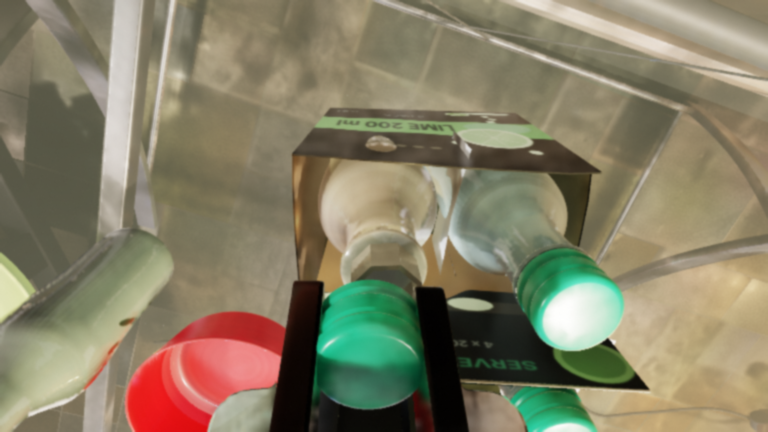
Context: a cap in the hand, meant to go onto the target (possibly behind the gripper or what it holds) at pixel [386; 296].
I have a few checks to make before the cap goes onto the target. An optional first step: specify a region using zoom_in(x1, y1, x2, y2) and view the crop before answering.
zoom_in(270, 240, 440, 410)
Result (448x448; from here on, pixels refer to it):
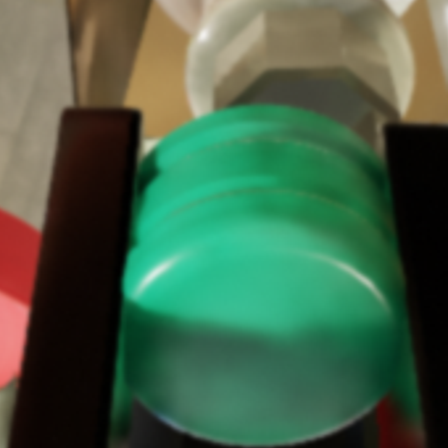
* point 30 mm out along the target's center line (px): (326, 360)
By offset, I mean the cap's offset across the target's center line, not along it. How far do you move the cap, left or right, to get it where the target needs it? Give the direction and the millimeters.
5 mm right
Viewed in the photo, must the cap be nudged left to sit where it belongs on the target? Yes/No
No
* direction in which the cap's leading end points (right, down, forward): [-0.04, -0.46, 0.89]
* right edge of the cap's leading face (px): (396, 205)
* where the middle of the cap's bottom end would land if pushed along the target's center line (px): (259, 153)
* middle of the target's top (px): (307, 150)
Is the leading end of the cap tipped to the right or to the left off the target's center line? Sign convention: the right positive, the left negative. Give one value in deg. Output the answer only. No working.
1
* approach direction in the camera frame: [-0.05, -0.38, 0.92]
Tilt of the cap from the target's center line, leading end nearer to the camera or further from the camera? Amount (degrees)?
nearer, 5°
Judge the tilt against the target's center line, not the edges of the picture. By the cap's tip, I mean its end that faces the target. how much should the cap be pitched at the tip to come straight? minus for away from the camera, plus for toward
-5°
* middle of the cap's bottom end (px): (261, 213)
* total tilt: 5°
